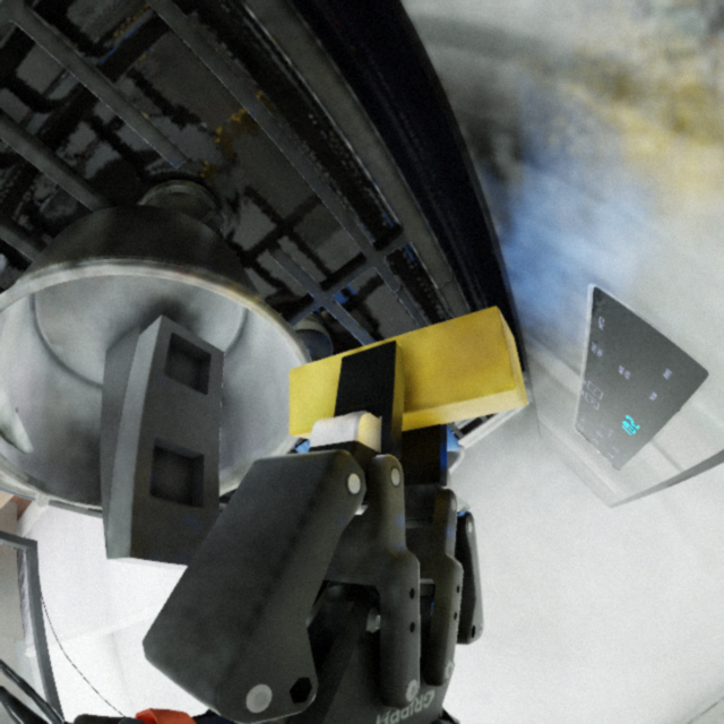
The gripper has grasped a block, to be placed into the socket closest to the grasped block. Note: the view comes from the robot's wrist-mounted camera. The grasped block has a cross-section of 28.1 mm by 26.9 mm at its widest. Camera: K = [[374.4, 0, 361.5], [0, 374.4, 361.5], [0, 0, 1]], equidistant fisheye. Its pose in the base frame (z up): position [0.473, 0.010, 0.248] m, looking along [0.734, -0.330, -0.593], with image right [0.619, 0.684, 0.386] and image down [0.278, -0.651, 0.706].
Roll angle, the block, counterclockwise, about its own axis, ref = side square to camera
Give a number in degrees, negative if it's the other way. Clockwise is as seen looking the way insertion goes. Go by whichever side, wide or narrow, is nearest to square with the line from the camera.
-19.1
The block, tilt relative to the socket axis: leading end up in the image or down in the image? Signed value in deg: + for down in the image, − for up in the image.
-9.5
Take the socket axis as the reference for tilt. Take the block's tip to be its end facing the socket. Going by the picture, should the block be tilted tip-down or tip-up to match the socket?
tip-down
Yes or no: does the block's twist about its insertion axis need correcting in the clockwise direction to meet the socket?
Yes
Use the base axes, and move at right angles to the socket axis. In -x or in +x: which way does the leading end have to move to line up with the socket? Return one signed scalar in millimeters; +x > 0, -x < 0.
-10.6
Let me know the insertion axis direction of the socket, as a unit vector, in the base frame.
[-0.14, -0.96, -0.24]
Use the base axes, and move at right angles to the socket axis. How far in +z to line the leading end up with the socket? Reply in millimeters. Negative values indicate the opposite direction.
+8.8
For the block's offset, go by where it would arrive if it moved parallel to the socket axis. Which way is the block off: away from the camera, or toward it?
away
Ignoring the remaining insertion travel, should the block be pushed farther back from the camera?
No.
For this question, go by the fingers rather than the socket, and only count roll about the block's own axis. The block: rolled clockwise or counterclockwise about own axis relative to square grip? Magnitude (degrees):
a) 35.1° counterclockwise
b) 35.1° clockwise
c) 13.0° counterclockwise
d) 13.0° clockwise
c
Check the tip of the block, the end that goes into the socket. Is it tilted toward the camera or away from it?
Away from it
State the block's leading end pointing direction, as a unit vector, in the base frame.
[-0.11, -0.89, -0.44]
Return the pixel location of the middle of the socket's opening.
[178, 473]
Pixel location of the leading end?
[311, 408]
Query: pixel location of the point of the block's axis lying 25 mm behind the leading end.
[362, 396]
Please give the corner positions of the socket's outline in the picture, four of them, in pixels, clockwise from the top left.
[154, 436], [204, 454], [203, 509], [149, 495]
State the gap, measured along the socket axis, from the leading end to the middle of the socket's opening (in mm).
82.3
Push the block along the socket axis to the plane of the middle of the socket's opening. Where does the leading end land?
[194, 461]
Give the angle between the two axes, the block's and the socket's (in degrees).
11.7
